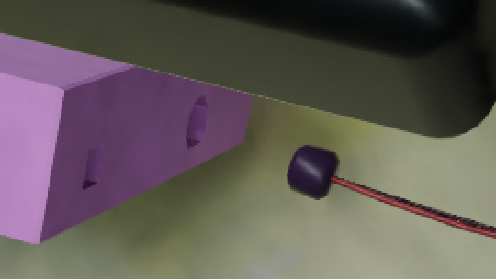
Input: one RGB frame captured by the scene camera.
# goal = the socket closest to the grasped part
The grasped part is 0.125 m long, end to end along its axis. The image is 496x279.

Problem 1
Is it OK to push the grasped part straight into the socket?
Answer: No. Swing the grasped part's tail end 4.0 degrees up in the image and 2.7 degrees closer to the camera, pivoting on its leading end. Move the grasped part 2.5 mm up in the image and 1.4 mm farther from the camera. Then slide it straight in.
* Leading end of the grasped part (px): (293, 165)
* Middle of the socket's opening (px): (197, 121)
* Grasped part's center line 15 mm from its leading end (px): (407, 203)
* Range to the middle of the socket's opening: 25.4 cm
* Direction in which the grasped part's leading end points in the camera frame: [-0.92, -0.31, 0.25]
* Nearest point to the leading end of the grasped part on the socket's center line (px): (301, 147)
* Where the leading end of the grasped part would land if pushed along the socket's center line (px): (189, 139)
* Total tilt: 4.8 degrees
